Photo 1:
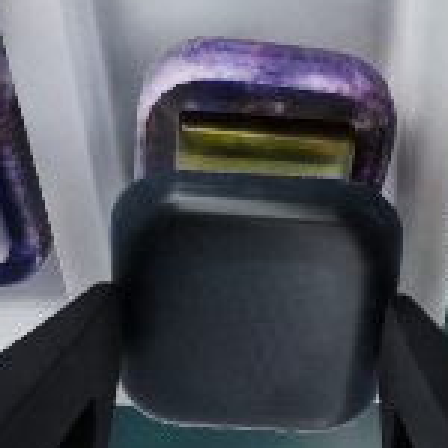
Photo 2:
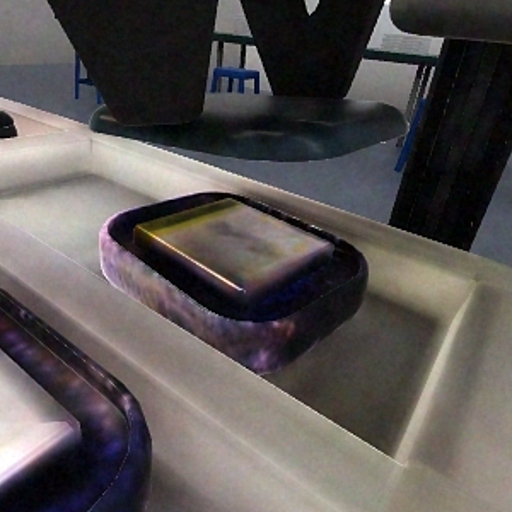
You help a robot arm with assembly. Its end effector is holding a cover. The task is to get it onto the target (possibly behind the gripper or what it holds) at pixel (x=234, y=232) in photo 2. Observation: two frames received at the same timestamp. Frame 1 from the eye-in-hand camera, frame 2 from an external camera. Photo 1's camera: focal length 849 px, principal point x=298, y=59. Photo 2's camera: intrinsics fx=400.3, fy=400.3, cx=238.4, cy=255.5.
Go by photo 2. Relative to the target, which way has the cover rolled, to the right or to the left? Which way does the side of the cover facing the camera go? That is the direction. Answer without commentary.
Right
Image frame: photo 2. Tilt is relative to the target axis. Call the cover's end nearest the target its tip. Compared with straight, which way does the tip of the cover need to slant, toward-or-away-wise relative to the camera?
Away from the camera
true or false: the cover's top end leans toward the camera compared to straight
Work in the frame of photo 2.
false
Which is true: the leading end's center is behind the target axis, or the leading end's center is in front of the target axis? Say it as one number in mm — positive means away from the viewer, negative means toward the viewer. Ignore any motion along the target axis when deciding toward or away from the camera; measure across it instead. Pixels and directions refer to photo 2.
0.1
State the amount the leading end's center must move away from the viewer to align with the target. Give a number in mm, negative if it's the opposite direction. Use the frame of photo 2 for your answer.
-0.1
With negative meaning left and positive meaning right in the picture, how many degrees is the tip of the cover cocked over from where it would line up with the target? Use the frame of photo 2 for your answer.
5°
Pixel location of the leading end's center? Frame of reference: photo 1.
x=253, y=307
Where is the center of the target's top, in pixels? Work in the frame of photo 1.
x=259, y=205
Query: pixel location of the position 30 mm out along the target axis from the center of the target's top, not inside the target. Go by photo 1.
x=247, y=376
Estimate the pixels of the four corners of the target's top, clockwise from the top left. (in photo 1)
x=175, y=125, x=358, y=142, x=333, y=273, x=171, y=261
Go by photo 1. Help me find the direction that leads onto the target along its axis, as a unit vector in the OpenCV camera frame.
[0.01, -0.59, 0.81]
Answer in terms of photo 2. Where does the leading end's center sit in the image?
x=245, y=128
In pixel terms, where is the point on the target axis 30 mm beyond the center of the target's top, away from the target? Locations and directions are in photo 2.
x=250, y=57
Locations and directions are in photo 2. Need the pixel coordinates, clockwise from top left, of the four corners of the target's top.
x=129, y=223, x=229, y=193, x=338, y=241, x=243, y=292
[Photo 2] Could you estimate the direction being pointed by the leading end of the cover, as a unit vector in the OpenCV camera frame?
[0.00, 0.90, 0.44]
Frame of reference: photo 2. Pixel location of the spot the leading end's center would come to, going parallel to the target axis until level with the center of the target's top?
x=235, y=232
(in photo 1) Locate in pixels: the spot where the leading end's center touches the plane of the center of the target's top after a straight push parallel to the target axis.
x=260, y=205
